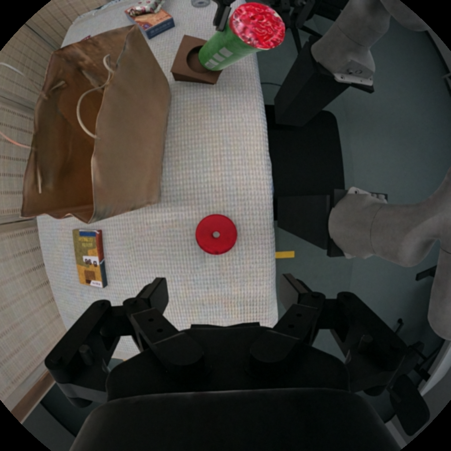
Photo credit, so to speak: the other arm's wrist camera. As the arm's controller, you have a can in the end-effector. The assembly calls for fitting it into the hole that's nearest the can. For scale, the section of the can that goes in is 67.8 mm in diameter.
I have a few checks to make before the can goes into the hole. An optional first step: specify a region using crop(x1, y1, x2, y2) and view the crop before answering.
crop(160, 0, 280, 120)
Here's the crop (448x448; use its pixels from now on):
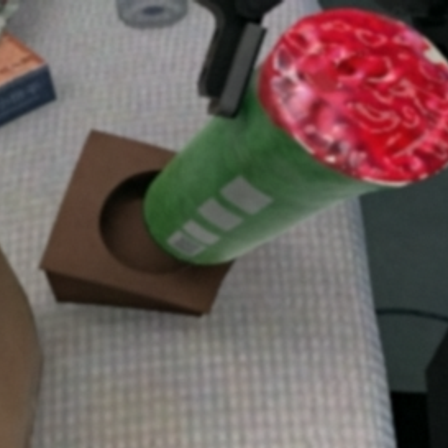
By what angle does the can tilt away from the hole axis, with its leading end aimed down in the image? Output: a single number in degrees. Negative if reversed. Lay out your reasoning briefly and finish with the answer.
Leading end at (201, 213)
50 mm back along its center line: (227, 192)
If it were straight, that would be at (213, 203)
The difference has a component of 11.4 px up in the image
At about 1.77 px/mm, that's 11.4 / 1.77 = 6.4 mm
Its back end leans asin(6.4 / 50) = 7° that way, so its leading end points down in the image
=> 7
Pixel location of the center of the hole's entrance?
(158, 221)
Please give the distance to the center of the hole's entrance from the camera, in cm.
48.2 cm
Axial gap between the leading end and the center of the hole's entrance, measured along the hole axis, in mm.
Can't tell exactly from nearly end-on: about 4 to 54 mm. A look from the side would help.
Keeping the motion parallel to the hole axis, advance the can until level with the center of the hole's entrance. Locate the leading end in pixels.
(196, 217)
